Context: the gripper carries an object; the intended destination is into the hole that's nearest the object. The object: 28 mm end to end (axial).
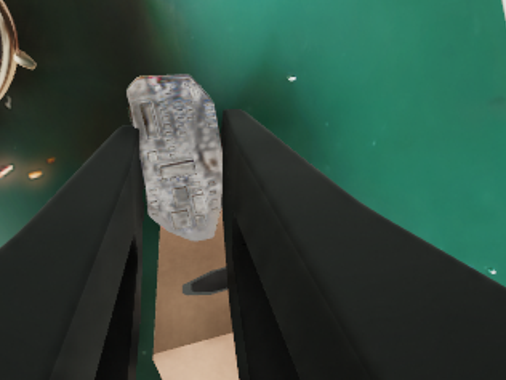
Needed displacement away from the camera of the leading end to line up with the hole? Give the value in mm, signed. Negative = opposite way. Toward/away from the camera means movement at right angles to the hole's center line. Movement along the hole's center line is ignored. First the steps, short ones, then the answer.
Leading end at (199, 239), hole at (232, 276)
Gap along the axis ≈ 12.7 mm
Pushed straight in, it lands at (221, 298)
Its miss has a component of 16.3 px toward the camera
Scale that way ≈ 4.75 px/mm
Offset = 16.3 / 4.75 = 3.4 mm
Answer: 3.4
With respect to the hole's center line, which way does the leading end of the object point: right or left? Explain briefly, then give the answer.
Leading end at (199, 239)
20 mm back along its center line: (173, 126)
If it were straight, that would be at (159, 130)
The difference has a component of 15.1 px right
At about 7.18 px/mm, that's 15.1 / 7.18 = 2.1 mm
Its rear end leans asin(2.1 / 20) = 6° that way, so its leading end points left
Answer: left
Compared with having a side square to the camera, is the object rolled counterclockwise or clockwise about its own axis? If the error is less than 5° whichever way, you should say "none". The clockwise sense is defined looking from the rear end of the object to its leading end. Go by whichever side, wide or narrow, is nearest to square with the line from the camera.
clockwise
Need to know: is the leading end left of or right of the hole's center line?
left
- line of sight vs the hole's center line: 45°
